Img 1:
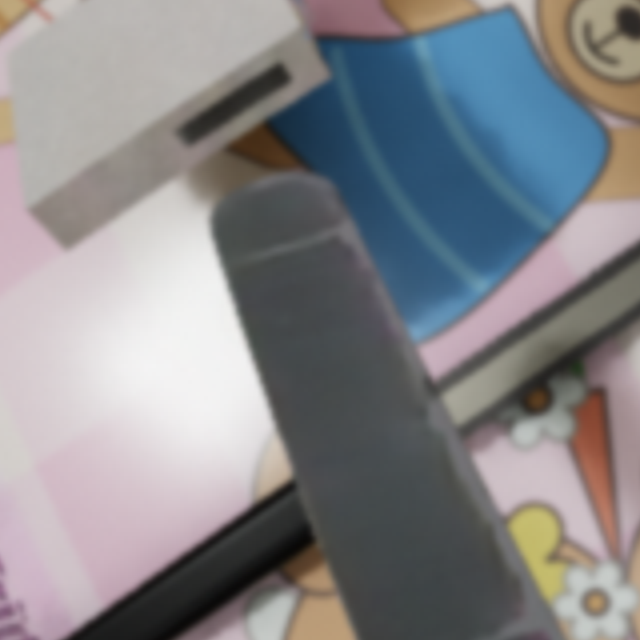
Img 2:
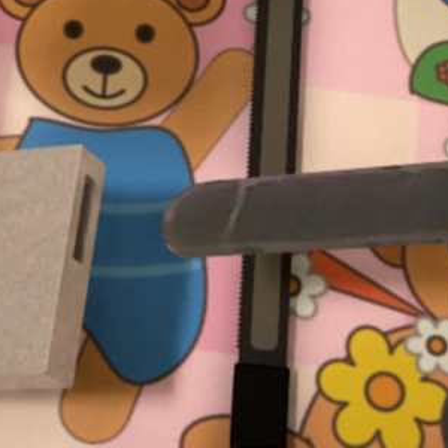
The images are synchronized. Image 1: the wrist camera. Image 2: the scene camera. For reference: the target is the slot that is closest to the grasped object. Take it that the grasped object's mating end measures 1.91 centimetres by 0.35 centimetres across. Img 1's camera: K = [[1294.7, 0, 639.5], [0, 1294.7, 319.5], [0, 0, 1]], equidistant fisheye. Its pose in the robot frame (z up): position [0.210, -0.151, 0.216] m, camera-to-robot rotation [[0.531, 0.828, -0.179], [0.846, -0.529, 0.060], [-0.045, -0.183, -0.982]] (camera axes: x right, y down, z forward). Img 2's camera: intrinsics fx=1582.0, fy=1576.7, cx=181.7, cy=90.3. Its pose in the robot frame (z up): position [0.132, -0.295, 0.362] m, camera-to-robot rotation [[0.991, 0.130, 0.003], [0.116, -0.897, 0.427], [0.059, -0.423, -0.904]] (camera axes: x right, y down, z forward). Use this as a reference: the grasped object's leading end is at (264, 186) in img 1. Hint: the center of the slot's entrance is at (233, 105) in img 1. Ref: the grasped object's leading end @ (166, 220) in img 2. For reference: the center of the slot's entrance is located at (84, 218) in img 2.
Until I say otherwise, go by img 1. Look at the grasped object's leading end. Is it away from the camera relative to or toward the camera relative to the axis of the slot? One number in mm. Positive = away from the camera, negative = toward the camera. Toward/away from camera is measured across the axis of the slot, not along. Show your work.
Img 1: leading end at (264, 186), slot at (233, 105)
Img 2: leading end at (166, 220), slot at (84, 218)
Let g be the gap along the axis, d the offset away from img 1's camera, and s the offset to the right in img 1
s ≈ -0.1 mm
In img 1 it looks 12.5 mm out along the axis: 0.54 g + 0.84 d = 12.5
In img 2 it looks 17.4 mm out along the axis: 0.86 g + 0.41 d + 0.3 s = 17.4
Solving: g = 19.0 mm, d = 2.7 mm
Answer: 2.7
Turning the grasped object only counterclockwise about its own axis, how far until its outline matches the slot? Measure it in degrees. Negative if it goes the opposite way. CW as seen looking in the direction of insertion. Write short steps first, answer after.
Across its leading end, its midline runs from (225, 198) to (304, 174)
Matched to the slot, that would run from (230, 208) to (299, 163)
So it's rolled about 20° clockwise
Answer: 20
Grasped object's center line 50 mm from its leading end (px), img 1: (363, 423)
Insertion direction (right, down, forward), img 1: [-0.44, -0.63, 0.64]
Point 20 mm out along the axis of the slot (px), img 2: (165, 213)
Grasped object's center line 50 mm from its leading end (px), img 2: (388, 204)
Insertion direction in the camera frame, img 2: [-0.89, 0.10, 0.44]
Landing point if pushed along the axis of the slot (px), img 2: (89, 225)
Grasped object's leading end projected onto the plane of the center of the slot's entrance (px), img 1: (237, 118)
